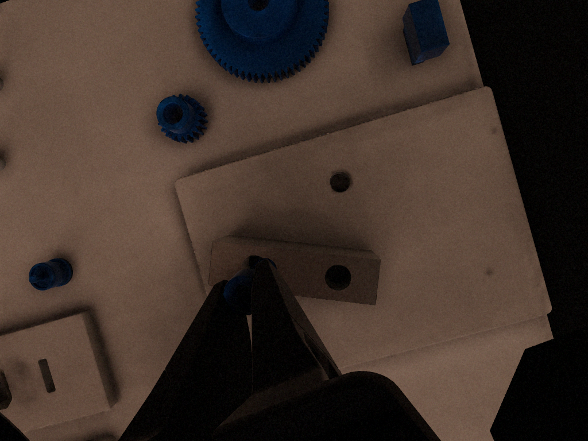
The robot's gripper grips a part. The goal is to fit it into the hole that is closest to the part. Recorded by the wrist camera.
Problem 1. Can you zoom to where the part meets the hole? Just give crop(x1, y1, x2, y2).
crop(230, 210, 330, 310)
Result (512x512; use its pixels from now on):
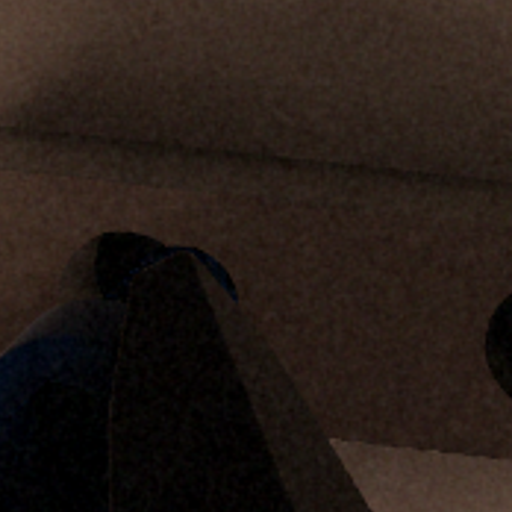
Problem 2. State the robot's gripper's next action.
Swing the part's back end 7 deg to the right and 9 deg toward the top of the picture, pivoting on its leading end. Shift the part 6.1 mm to the left and 1.8 mm toward the bottom of the picture. Then push it straight in.
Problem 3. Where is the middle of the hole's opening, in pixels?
(123, 296)
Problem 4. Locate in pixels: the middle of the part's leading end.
(182, 298)
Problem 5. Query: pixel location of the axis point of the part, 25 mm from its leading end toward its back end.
(79, 420)
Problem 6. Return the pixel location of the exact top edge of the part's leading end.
(180, 242)
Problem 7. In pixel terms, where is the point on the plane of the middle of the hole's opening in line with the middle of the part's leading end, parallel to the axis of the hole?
(203, 274)
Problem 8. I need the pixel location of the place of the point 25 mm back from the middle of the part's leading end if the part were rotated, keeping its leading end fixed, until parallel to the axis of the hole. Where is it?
(129, 361)
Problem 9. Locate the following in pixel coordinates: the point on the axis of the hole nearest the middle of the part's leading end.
(97, 322)
